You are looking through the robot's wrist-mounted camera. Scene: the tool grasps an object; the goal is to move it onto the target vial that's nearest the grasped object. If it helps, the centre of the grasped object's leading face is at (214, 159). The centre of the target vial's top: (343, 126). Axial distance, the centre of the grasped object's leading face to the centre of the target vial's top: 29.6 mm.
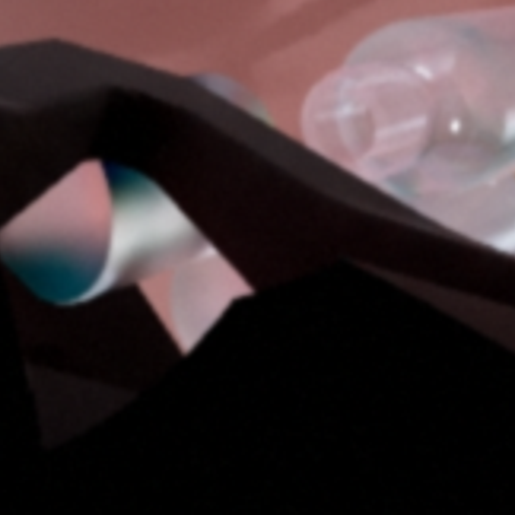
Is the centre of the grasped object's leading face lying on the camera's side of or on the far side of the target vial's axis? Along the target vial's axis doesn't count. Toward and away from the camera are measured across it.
Camera's side
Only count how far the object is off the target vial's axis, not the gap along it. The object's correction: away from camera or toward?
Away from the camera.
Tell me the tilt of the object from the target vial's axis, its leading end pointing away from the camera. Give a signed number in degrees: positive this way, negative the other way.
-1
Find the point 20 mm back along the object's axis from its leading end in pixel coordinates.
(58, 198)
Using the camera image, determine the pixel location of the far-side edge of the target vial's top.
(301, 137)
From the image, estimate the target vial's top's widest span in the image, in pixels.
105 px
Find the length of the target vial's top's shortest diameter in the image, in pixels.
86 px
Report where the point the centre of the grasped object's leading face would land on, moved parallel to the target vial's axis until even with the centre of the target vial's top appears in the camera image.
(378, 119)
